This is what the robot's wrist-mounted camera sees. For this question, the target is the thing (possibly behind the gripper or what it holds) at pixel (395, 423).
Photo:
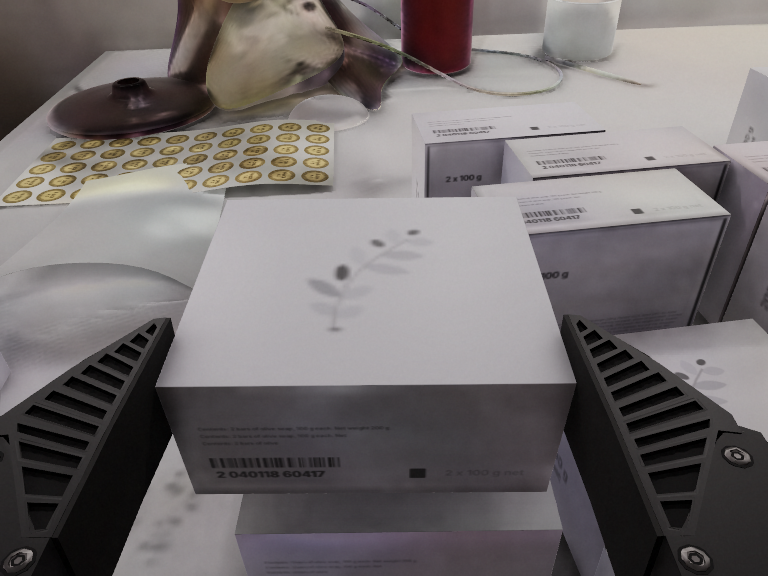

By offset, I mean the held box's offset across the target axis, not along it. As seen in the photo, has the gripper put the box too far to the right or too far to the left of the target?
It has put it too far to the left.
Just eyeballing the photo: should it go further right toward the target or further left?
It should go further right.
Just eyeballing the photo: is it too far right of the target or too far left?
It's too far left.
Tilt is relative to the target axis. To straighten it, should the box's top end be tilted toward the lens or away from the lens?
Away from the lens, 3 degrees.
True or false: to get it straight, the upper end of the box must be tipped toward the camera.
False
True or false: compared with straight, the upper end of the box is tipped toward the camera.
True
